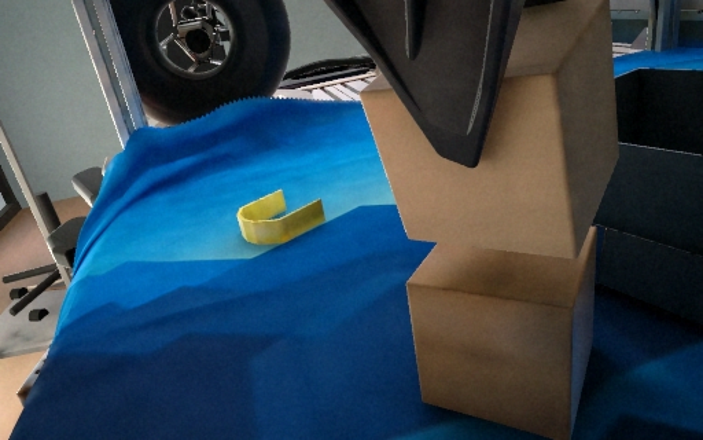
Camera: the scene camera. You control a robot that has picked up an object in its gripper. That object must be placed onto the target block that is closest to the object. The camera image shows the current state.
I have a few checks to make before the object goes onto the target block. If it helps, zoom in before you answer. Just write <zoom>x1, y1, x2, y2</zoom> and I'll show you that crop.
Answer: <zoom>323, 60, 703, 440</zoom>
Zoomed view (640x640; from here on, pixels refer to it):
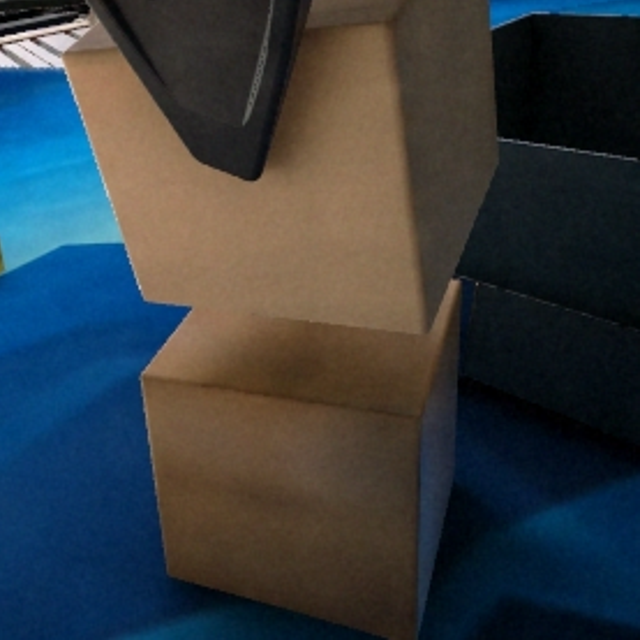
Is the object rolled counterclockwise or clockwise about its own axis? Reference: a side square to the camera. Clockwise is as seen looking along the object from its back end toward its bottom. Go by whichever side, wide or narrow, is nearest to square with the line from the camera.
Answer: clockwise
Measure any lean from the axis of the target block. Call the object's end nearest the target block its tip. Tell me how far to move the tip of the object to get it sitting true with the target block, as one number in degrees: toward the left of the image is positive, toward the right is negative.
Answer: 7°
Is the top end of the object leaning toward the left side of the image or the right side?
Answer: Left side
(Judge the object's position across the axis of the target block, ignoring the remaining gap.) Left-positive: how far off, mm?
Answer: -3.8 mm
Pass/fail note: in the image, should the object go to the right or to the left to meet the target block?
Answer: To the left
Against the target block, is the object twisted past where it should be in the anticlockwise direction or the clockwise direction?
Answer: clockwise
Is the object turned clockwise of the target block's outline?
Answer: Yes.
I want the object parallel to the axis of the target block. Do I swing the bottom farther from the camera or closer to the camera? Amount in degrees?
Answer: closer, 10 deg
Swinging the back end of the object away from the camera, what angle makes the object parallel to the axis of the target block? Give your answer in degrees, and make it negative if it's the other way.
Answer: 10
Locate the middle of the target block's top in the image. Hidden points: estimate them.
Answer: (306, 325)
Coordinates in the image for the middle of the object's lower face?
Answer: (320, 233)
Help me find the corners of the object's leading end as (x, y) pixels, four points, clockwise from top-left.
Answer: (246, 161), (500, 162), (429, 338), (142, 303)
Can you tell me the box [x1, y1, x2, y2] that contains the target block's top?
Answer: [136, 259, 463, 421]
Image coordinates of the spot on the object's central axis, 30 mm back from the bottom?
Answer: (297, 111)
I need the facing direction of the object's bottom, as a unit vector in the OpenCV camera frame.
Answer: [0.32, 0.79, 0.51]
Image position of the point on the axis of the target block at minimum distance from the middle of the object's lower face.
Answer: (302, 234)
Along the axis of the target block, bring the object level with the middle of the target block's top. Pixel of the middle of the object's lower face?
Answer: (323, 323)
